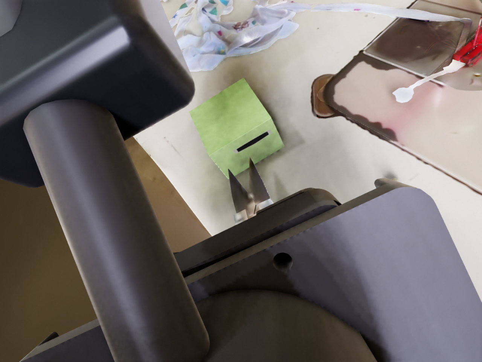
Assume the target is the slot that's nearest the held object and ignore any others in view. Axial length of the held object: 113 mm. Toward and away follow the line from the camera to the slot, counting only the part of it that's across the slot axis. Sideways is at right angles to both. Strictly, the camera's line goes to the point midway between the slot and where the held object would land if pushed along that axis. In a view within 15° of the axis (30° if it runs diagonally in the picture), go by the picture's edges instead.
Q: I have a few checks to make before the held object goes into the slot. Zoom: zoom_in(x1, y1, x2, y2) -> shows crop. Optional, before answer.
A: zoom_in(170, 90, 310, 230)
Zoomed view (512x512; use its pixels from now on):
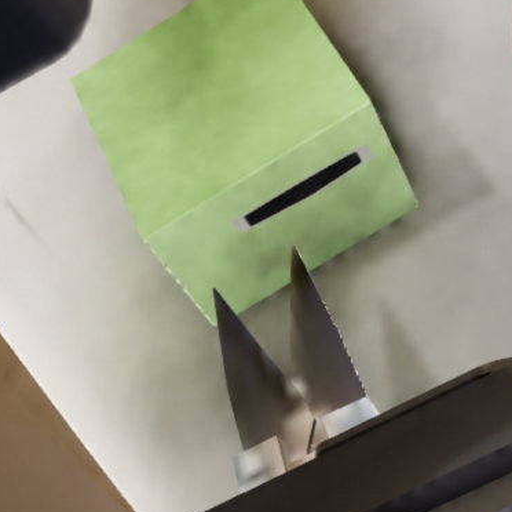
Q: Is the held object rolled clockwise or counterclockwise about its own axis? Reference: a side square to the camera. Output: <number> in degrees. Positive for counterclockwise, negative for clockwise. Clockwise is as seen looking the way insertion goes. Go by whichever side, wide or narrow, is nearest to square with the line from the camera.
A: 12
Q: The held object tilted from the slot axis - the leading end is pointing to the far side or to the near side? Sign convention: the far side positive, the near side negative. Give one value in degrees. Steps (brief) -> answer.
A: Leading end at [253, 266]
30 mm back along its center line: [294, 388]
If it were straight, that would be at [318, 389]
The difference has a component of 11.3 px to the near side
At about 3.37 px/mm, that's 11.3 / 3.37 = 3.4 mm
Its tail end leans asin(3.4 / 30) = 7° that way, so its leading end points to the far side
Answer: 7
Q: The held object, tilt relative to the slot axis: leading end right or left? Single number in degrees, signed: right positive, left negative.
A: 6
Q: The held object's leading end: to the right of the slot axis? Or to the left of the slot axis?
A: Left
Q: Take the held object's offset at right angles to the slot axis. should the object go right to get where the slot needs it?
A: yes
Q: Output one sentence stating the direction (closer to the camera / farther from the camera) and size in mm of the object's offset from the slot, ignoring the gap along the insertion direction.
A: The object is 1.2 mm farther from the camera.
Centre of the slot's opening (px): [303, 190]
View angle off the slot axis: 48°
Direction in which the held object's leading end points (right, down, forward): [-0.22, -0.70, 0.68]
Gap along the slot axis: 8.9 mm
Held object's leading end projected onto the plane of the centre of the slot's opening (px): [236, 233]
